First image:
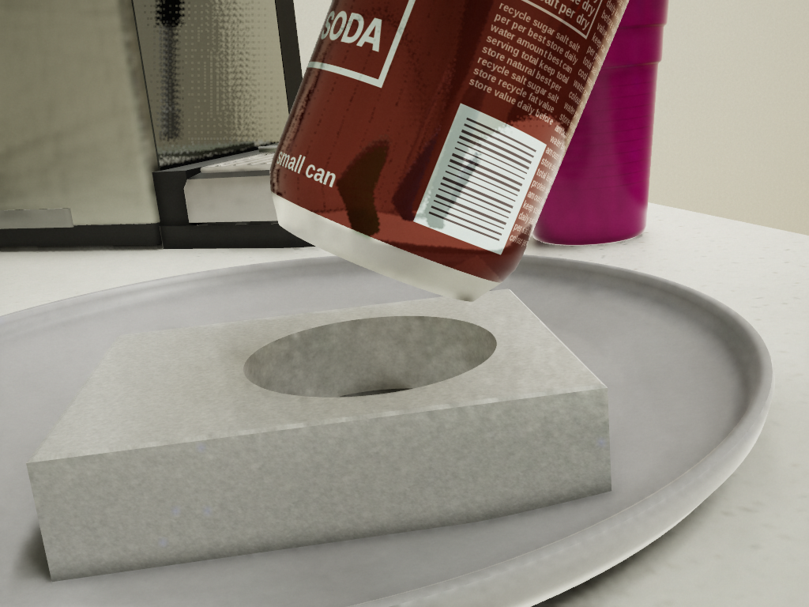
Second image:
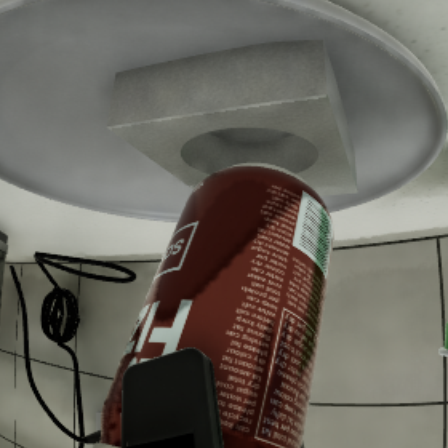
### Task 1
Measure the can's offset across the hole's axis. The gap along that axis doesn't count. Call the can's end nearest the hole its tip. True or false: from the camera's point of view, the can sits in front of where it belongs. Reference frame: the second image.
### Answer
True

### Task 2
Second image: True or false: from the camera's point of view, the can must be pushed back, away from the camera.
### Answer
True

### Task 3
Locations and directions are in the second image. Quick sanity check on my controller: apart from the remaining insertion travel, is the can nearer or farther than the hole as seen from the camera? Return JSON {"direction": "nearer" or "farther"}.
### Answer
{"direction": "nearer"}

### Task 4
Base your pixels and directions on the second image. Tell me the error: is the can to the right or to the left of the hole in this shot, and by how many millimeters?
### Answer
To the right, 6.2 millimeters

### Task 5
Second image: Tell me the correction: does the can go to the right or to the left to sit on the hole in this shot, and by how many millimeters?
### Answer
To the left, 6.2 millimeters

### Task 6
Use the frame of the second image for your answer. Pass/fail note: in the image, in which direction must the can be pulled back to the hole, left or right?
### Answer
Left

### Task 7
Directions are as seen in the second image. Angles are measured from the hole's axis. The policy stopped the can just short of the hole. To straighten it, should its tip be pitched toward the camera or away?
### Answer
Its tip should be pitched toward the camera.

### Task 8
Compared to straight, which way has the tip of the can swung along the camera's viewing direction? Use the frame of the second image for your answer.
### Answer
Away from the camera

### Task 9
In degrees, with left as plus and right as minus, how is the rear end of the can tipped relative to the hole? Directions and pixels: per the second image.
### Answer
+12°

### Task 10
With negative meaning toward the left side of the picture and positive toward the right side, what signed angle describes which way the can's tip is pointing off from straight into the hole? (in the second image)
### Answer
+12°

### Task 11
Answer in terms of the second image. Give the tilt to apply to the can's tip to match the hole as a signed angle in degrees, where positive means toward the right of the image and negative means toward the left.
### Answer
-12°
